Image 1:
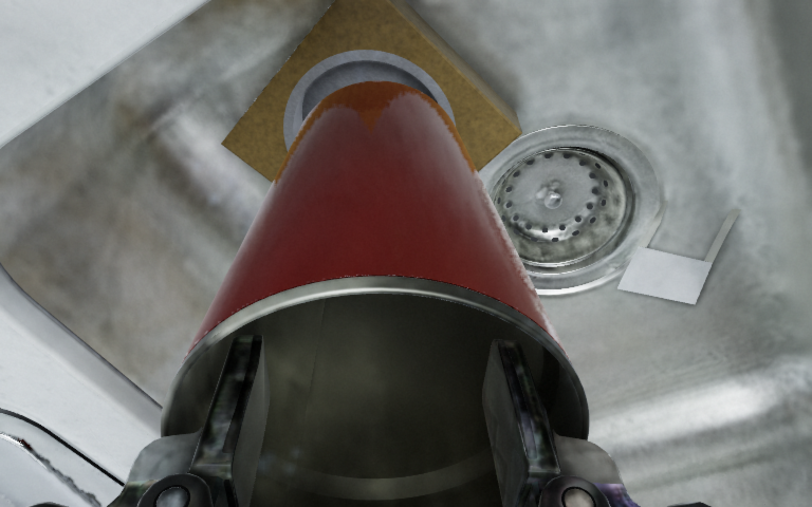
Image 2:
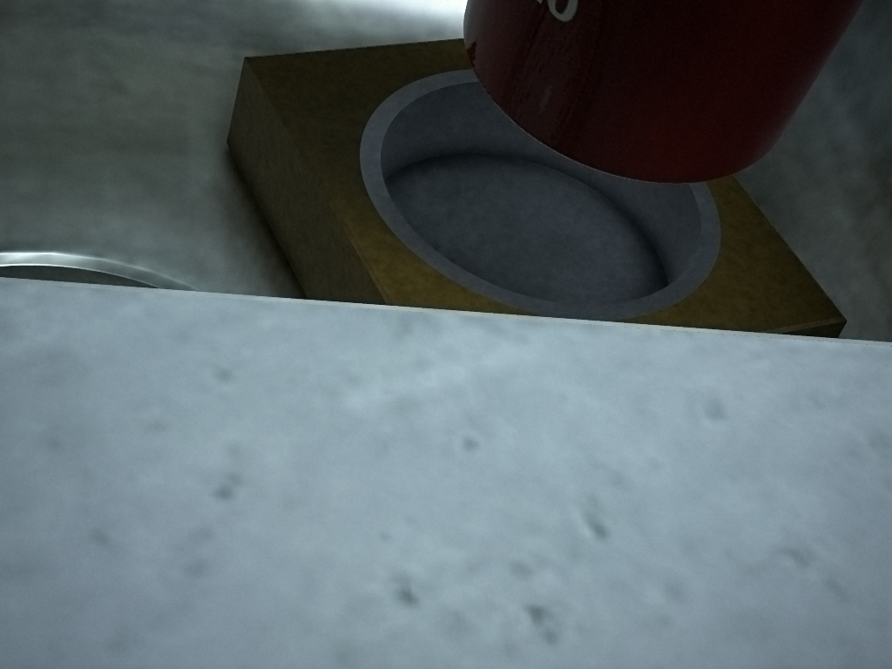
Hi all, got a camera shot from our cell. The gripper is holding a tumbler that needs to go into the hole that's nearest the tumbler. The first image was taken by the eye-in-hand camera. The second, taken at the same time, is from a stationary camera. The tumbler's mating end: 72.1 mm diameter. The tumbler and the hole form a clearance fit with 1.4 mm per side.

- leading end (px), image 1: [379, 162]
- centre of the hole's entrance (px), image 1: [369, 138]
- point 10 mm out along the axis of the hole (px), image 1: [367, 146]
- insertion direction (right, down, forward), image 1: [0.04, -0.58, 0.82]
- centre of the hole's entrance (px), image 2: [542, 186]
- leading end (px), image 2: [625, 66]
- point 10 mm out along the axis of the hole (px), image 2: [555, 152]
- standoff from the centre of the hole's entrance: 43.7 mm
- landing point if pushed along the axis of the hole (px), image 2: [564, 222]
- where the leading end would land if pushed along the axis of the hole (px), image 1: [386, 122]
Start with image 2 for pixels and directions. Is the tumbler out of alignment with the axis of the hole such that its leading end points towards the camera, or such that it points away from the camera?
away
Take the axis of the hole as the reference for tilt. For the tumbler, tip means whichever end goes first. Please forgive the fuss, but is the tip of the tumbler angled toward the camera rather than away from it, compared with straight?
No
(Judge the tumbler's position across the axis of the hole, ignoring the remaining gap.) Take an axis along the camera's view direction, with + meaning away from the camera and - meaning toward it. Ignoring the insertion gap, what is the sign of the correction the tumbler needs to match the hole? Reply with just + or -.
+
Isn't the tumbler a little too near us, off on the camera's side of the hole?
Yes
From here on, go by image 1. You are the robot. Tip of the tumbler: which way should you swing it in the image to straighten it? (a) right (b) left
a
